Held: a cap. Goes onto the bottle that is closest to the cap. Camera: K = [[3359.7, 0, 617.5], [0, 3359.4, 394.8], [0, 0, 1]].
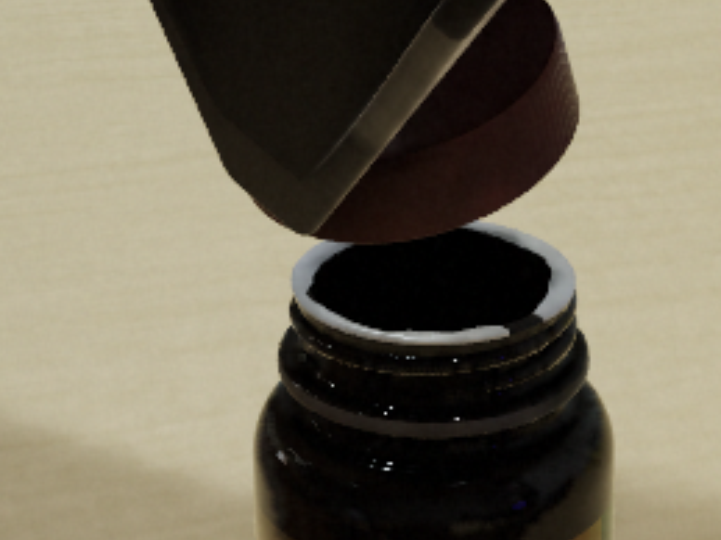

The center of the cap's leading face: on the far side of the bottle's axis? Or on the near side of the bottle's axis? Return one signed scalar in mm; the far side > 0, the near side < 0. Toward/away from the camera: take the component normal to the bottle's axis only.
-19

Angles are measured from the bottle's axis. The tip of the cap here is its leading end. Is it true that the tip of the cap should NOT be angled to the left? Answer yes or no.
no

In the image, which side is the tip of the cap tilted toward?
Right

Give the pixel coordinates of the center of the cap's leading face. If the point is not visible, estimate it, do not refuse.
(410, 136)

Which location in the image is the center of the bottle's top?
(433, 275)

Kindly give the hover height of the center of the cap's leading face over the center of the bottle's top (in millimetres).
27

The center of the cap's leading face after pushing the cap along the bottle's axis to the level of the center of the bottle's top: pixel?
(412, 342)

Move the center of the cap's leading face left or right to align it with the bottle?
right

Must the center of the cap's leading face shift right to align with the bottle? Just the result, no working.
yes

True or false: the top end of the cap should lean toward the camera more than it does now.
False

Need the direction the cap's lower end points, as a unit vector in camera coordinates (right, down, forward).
[0.17, 0.75, 0.64]
